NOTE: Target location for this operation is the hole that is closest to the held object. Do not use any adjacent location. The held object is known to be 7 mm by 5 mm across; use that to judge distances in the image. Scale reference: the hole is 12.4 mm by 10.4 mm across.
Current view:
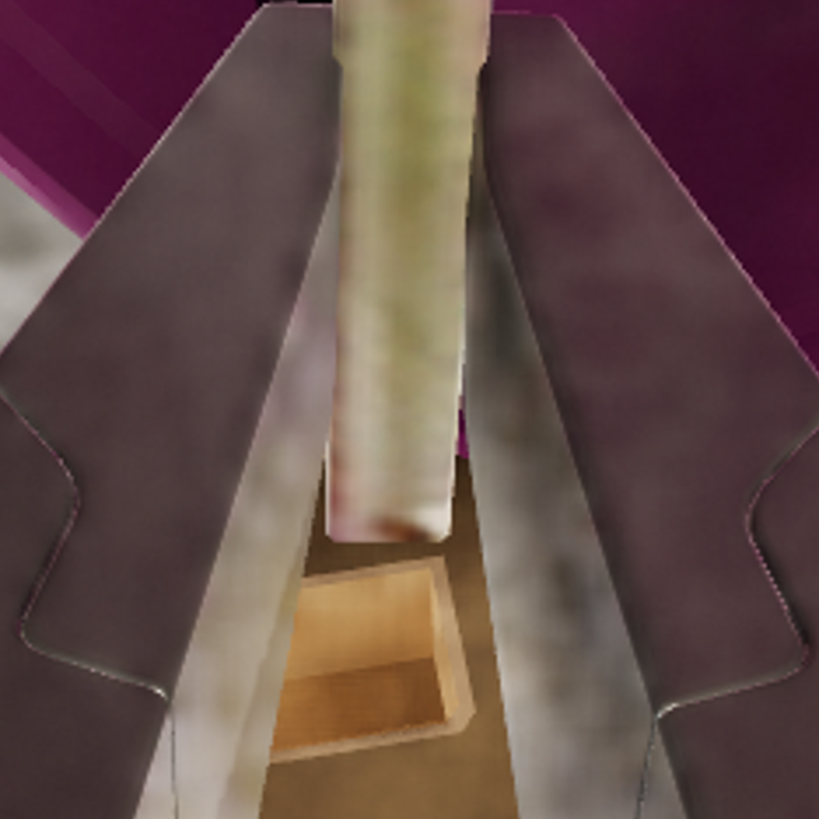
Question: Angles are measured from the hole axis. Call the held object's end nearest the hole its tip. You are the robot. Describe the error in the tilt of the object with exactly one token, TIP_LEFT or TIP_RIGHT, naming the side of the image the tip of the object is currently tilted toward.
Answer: TIP_LEFT

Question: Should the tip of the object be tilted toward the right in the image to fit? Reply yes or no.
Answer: yes

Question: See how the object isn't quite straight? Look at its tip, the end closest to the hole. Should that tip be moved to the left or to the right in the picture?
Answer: Right

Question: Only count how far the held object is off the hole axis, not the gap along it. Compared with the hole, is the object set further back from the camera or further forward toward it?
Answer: Further back

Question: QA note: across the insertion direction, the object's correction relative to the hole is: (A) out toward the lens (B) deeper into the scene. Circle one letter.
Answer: A

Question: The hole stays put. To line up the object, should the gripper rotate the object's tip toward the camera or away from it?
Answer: Rotate the tip 2° toward the camera.

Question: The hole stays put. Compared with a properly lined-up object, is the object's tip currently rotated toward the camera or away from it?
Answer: The tip is rotated 2° away from the camera.

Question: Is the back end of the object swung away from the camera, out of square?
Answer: No

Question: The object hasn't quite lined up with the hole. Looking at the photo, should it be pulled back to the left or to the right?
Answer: It should be pulled back to the left.

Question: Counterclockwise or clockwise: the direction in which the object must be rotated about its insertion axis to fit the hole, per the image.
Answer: counterclockwise

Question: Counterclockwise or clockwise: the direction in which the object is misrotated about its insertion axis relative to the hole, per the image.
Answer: clockwise
